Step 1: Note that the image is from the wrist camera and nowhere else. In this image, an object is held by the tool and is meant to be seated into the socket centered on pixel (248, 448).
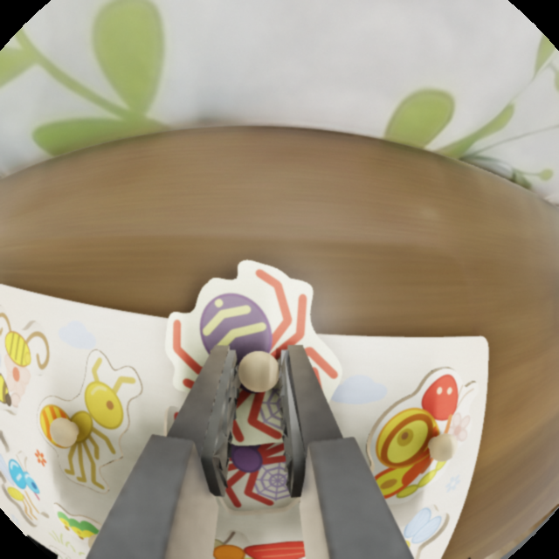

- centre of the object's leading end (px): (254, 356)
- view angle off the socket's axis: 24°
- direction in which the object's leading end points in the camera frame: [-0.05, 0.21, 0.98]
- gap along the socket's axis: 2 mm
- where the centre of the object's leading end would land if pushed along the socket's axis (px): (254, 355)
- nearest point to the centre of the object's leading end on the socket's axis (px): (248, 451)

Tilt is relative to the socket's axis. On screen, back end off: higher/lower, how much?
Lower, 3°

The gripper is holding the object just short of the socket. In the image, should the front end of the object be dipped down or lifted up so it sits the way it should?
down

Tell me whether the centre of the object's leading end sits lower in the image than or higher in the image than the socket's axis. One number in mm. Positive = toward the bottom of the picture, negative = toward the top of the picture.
-35

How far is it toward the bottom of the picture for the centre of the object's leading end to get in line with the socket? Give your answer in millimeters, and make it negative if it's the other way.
35
